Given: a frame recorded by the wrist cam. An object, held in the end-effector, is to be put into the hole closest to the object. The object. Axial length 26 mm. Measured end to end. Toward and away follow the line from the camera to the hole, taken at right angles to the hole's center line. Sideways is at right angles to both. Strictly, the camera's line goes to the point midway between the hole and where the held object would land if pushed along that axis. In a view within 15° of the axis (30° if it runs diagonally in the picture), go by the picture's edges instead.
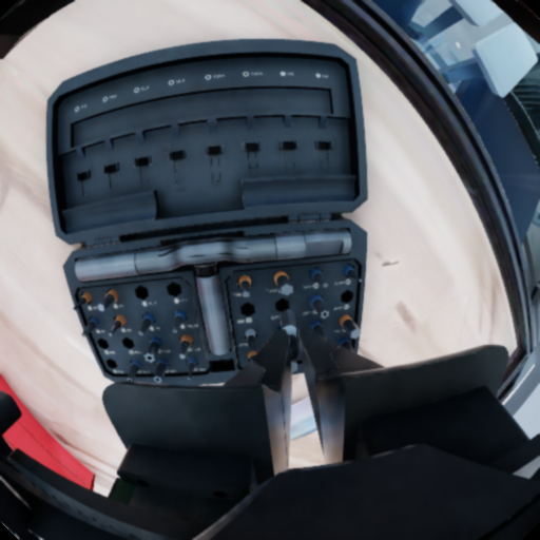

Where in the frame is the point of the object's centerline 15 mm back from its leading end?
[290, 339]
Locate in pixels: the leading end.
[286, 314]
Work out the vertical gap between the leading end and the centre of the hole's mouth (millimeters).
15.2
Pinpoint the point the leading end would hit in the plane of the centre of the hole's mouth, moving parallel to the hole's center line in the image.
[281, 300]
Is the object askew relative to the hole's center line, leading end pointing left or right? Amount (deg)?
9° right
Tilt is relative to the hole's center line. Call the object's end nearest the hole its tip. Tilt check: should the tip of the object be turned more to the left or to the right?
left
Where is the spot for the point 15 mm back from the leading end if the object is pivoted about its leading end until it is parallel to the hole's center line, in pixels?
[294, 331]
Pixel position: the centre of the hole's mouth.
[282, 305]
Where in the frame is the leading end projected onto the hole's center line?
[288, 320]
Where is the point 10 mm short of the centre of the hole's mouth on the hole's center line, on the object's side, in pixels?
[286, 314]
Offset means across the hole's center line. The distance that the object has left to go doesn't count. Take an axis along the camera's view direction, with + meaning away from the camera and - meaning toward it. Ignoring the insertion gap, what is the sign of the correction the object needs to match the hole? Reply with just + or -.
+
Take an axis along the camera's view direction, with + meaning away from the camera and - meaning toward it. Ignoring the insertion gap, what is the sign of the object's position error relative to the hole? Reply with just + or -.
-
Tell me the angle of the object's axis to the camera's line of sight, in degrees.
45
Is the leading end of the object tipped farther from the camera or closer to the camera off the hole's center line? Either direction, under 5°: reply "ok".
closer
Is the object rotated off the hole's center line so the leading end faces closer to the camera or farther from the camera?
closer
